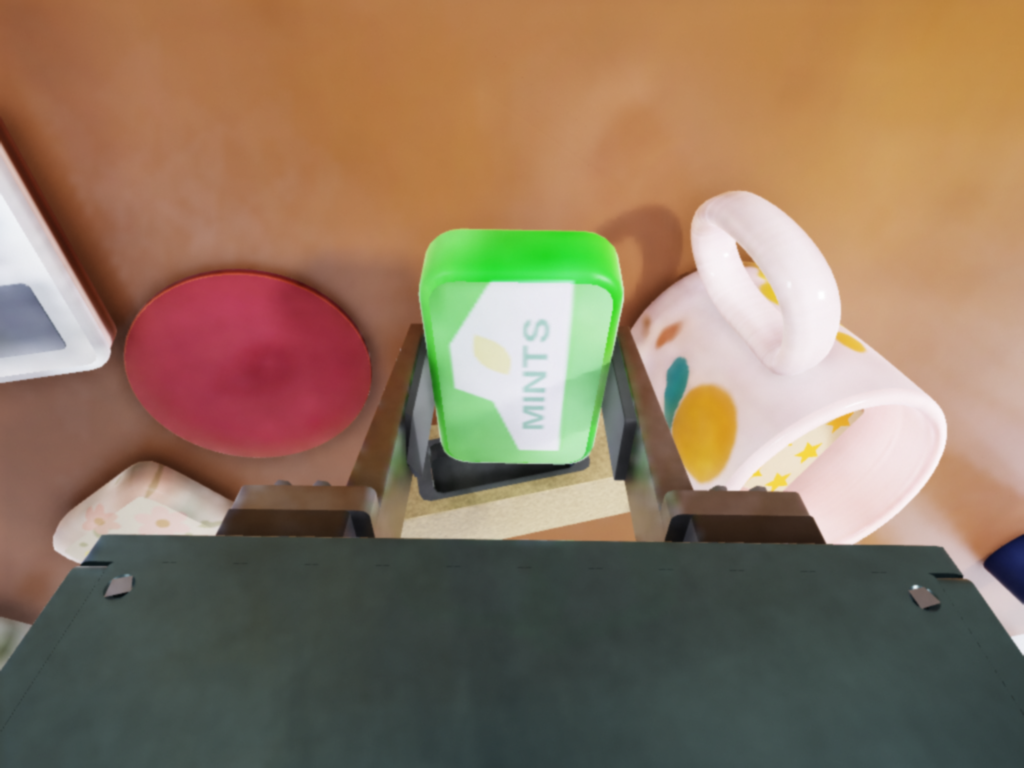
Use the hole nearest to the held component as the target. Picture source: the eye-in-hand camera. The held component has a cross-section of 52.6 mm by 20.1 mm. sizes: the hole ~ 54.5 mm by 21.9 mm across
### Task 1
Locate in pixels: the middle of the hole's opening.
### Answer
(501, 455)
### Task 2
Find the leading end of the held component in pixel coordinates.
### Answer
(516, 443)
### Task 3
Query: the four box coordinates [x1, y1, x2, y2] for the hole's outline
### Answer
[427, 420, 577, 494]
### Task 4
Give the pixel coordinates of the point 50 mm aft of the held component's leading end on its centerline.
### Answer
(519, 346)
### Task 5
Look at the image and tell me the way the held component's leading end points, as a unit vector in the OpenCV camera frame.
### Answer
[-0.01, 0.66, 0.75]
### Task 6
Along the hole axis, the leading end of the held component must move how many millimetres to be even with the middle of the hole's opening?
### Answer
13 mm
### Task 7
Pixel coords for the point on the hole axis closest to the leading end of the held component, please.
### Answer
(500, 437)
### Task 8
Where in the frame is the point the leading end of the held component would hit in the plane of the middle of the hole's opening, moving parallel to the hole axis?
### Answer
(516, 461)
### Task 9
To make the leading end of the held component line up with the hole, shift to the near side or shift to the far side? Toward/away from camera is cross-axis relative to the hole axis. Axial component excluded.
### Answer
far side
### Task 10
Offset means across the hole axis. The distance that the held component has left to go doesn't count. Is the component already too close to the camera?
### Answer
Yes
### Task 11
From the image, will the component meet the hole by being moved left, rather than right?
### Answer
Yes
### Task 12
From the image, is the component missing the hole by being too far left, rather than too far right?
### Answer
No
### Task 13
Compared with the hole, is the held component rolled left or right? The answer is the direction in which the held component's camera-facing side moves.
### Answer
left
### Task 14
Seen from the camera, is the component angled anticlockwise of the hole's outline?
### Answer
No
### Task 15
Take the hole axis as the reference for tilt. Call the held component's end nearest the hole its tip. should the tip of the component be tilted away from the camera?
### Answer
yes
